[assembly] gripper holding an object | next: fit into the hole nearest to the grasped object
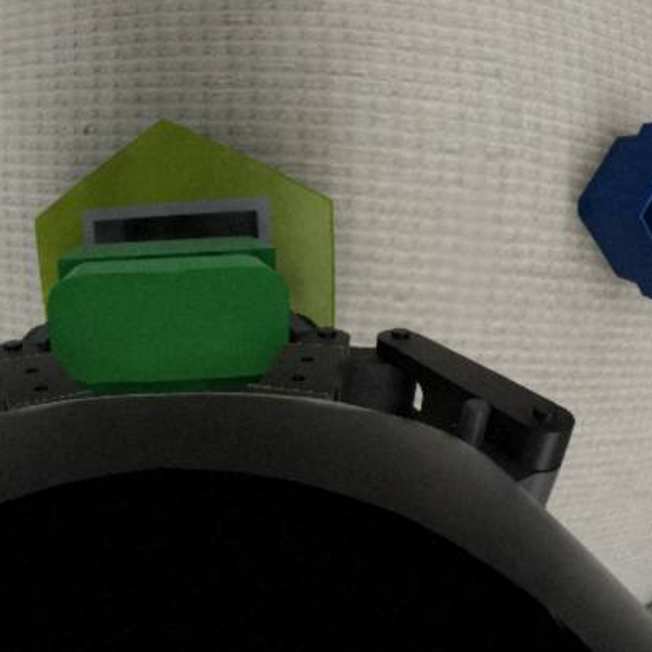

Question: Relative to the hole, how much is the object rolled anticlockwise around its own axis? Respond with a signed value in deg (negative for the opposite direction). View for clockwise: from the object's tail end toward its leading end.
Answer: -1.5
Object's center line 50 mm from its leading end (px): (171, 376)

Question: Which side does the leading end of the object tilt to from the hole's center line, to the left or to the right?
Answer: Left

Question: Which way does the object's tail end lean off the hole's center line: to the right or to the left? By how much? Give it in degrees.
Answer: Right, 15.3°
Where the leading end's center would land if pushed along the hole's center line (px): (176, 315)
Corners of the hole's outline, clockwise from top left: (93, 220), (256, 210), (262, 376), (108, 372)
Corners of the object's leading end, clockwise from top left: (79, 244), (251, 235), (251, 393), (94, 400)

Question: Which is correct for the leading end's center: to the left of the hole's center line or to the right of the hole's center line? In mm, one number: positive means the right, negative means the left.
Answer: -0.3
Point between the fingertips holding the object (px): (170, 336)
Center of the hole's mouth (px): (177, 298)
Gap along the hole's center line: 10.2 mm

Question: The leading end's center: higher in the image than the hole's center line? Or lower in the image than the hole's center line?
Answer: Lower

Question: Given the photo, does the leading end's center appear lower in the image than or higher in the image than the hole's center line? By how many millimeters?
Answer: Lower, 7.2 mm
